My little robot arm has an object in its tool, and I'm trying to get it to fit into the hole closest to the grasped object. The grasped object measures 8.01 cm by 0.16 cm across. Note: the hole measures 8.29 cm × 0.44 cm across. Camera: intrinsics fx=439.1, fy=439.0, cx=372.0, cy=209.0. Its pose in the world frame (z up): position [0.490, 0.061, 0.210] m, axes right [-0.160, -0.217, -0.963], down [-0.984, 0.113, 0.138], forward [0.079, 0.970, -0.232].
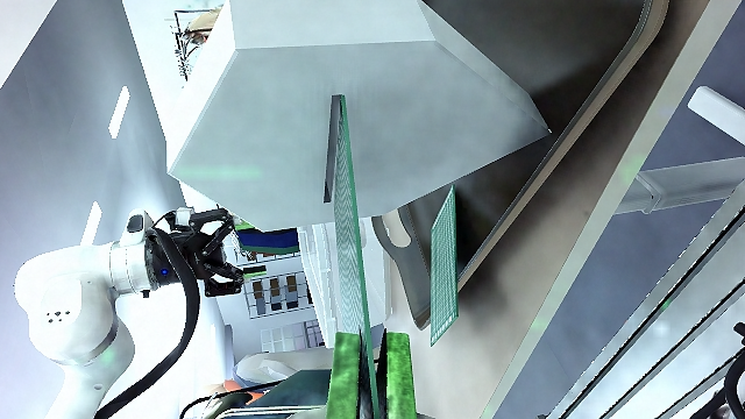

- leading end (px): (338, 158)
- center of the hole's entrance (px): (331, 157)
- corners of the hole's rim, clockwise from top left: (331, 95), (342, 94), (331, 202), (323, 203)
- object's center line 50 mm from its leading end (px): (346, 251)
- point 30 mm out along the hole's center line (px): (343, 207)
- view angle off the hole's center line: 52°
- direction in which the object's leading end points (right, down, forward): [-0.11, -0.83, 0.54]
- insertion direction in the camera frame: [-0.24, -0.84, 0.49]
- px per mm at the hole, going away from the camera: 1.2
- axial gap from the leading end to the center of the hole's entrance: 6.7 mm
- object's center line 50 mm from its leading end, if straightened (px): (362, 250)
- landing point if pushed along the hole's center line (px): (335, 147)
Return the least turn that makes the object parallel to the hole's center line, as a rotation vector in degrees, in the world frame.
[3, -7, -1]
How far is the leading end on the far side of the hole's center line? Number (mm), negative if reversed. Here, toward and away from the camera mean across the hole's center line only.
-6.4
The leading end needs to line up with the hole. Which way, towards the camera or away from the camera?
away
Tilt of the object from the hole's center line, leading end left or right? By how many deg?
right, 7°
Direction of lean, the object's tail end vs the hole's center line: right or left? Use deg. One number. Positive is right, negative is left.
-7
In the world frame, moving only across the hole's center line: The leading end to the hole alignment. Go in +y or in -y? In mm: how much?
+y, 6.2 mm
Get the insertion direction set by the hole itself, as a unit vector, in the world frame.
[0.90, 0.44, 0.00]
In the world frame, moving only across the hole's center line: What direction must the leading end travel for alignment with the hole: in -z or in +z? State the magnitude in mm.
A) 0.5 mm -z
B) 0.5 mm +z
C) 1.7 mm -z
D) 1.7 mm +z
D
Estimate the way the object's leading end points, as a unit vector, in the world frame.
[0.88, 0.45, -0.13]
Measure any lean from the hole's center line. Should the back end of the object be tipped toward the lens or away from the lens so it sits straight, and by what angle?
Away from the lens, 3°
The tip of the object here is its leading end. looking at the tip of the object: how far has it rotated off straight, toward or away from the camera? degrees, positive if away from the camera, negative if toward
+3°
